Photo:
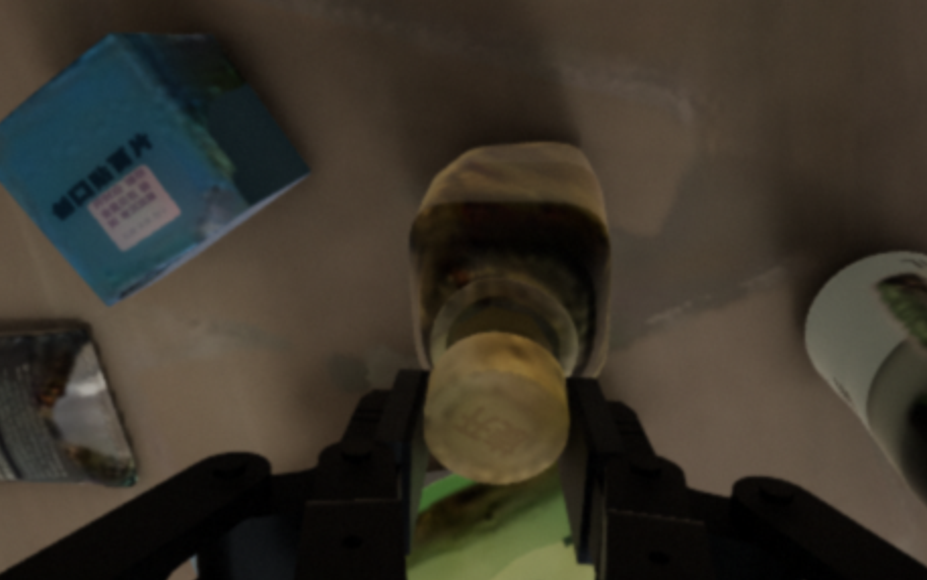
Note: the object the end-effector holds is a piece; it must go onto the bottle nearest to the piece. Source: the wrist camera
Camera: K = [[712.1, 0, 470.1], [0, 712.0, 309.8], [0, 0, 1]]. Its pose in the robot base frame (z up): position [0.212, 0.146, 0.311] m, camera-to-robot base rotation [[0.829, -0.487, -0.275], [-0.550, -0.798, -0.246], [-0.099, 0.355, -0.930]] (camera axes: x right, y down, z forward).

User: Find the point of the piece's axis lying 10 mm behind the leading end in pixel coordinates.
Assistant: [498, 416]
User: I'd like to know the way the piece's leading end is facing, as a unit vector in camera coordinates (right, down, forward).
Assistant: [0.01, -0.47, 0.88]
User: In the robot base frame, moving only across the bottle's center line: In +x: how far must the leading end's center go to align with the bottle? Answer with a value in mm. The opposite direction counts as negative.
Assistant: 0
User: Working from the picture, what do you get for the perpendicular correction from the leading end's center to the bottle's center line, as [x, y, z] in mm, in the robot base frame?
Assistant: [0.0, 0.5, 0.0]
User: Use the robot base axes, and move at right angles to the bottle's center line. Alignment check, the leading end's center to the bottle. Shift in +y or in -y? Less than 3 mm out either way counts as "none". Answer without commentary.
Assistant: none
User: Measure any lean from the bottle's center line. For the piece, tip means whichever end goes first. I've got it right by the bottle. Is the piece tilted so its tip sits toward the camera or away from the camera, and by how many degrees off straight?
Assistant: Tip toward the camera, 6.5°
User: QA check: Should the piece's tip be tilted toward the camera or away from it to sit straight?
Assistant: The tip should be tilted 6.5° away from the camera.
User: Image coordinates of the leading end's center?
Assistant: [497, 389]
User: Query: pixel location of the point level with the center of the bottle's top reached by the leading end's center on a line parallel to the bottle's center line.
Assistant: [498, 375]
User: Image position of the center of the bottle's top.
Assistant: [497, 374]
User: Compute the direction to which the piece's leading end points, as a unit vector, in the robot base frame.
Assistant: [0.00, 0.15, -0.99]
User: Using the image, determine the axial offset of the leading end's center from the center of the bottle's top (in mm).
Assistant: 7
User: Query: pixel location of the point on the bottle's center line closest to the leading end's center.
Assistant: [495, 387]
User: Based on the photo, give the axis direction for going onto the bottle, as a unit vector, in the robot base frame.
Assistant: [0.00, 0.00, -1.00]
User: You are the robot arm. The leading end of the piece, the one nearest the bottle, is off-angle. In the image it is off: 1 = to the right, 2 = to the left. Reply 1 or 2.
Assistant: 2
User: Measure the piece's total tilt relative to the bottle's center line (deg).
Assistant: 8.7
